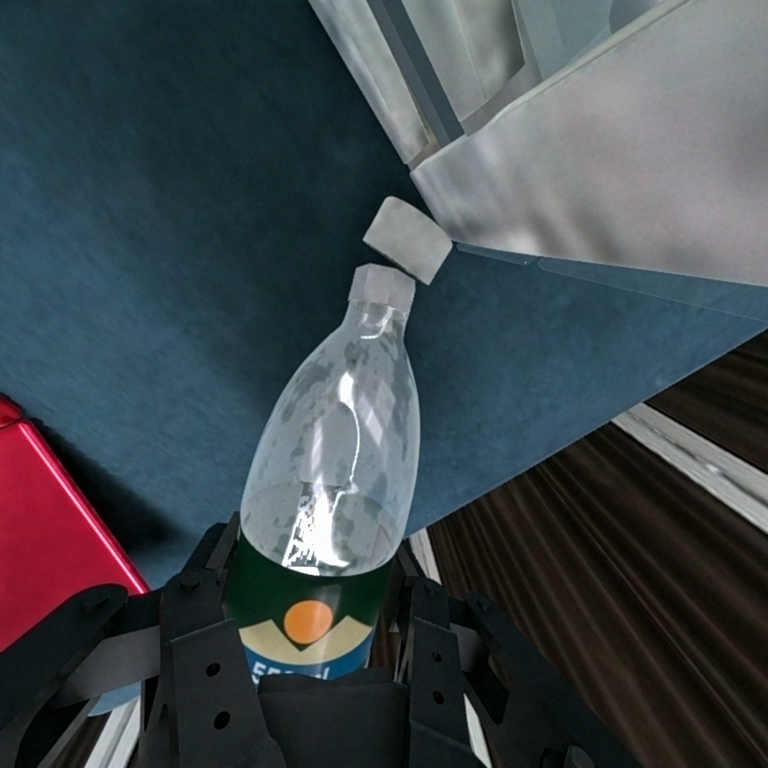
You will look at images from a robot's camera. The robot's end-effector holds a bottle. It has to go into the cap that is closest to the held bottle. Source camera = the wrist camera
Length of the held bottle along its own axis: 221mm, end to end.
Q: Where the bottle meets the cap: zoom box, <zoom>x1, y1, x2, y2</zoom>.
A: <zoom>190, 150, 500, 460</zoom>
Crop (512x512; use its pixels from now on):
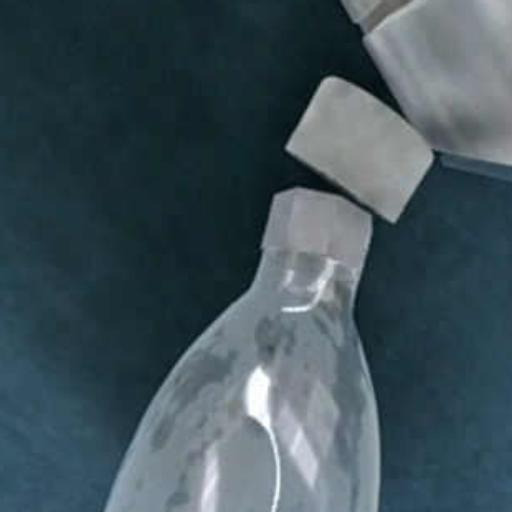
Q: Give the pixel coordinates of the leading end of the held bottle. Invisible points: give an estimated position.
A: (325, 213)
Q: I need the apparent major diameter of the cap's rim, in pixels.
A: 114
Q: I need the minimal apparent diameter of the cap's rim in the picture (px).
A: 4
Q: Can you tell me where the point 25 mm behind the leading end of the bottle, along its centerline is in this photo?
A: (300, 307)
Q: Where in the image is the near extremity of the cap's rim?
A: (342, 185)
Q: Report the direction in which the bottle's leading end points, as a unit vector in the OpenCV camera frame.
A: [0.25, -0.97, -0.02]
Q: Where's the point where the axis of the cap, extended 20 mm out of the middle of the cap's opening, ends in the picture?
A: (299, 257)
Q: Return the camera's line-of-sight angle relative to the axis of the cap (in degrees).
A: 88
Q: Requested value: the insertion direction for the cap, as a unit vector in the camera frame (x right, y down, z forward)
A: [0.53, -0.77, -0.34]
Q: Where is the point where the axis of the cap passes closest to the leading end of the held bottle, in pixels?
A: (325, 213)
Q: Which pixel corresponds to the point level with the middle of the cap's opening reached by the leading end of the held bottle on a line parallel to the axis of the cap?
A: (340, 186)
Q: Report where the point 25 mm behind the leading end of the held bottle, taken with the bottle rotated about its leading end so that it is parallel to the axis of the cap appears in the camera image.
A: (276, 295)
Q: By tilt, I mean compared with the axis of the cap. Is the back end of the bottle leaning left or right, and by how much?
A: Right, 16°
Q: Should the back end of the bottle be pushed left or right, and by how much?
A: Left, 16°
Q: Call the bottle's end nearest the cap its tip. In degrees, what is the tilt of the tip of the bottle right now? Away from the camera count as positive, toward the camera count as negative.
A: +22°
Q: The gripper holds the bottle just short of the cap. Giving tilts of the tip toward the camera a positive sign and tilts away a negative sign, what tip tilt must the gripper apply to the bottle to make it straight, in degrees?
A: +22°
